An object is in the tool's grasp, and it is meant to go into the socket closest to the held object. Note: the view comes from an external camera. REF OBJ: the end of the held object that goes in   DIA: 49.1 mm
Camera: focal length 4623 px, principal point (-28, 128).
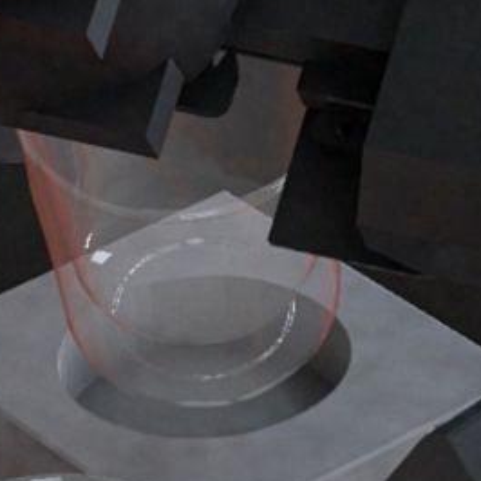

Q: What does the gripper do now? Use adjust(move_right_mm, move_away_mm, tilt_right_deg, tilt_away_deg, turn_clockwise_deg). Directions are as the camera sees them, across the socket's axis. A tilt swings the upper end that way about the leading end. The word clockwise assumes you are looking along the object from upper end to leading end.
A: adjust(-0.5, -1.3, 2, 18, 0)
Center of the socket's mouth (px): (203, 355)
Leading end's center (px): (203, 310)
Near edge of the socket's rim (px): (207, 439)
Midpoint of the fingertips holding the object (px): (181, 170)
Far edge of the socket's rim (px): (199, 275)
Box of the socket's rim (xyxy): [57, 276, 351, 438]
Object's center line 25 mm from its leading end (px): (193, 218)
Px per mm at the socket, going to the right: 5.7
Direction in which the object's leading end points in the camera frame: [0.11, 0.66, 0.75]
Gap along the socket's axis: 8.4 mm
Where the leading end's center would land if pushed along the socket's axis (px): (205, 351)
